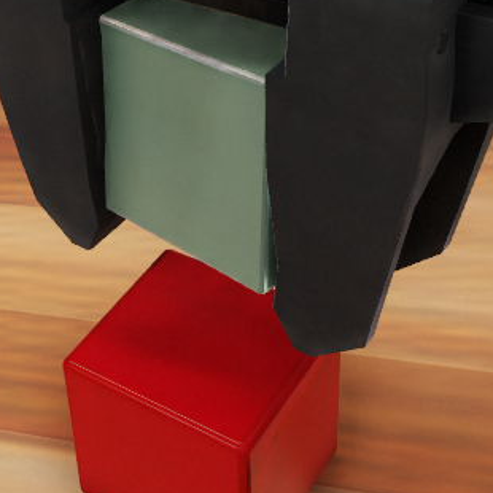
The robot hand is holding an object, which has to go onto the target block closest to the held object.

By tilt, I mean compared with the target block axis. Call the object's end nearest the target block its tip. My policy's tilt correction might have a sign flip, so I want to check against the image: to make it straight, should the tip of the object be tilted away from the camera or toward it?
The tip should be tilted away from the camera.
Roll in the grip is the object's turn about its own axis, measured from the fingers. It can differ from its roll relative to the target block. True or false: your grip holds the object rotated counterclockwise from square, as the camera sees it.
False
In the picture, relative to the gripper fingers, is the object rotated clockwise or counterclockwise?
It's rotated clockwise.
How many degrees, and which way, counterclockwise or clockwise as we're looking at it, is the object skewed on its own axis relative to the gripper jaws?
8.1 degrees clockwise
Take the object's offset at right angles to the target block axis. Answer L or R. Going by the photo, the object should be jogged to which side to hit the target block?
L
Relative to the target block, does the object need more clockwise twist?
No.
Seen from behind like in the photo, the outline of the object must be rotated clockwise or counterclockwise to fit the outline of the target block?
counterclockwise
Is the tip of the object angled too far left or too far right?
Too far left
